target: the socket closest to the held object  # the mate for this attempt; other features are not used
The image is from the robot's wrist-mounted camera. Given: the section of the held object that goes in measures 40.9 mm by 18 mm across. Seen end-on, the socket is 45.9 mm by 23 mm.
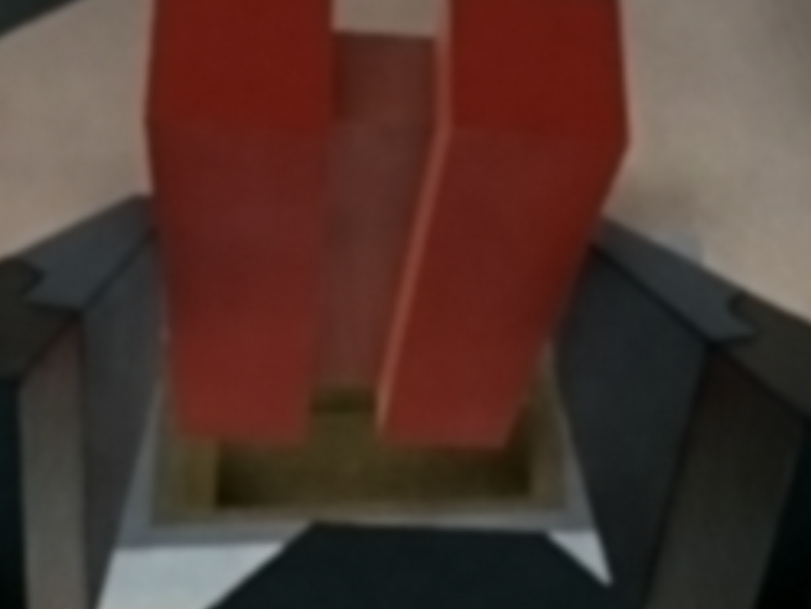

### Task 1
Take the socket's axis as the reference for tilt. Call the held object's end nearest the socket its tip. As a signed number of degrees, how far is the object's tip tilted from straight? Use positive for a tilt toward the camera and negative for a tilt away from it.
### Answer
-3°
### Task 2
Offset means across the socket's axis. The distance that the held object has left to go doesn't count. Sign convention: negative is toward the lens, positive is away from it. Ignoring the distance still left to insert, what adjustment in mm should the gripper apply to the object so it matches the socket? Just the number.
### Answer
2.3
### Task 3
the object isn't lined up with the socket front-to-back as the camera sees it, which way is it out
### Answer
forward, toward the camera
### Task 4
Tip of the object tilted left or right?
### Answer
Left
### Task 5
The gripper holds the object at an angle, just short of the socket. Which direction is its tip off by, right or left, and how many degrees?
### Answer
Left, 11 degrees
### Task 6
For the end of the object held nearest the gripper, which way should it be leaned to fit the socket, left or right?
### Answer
left
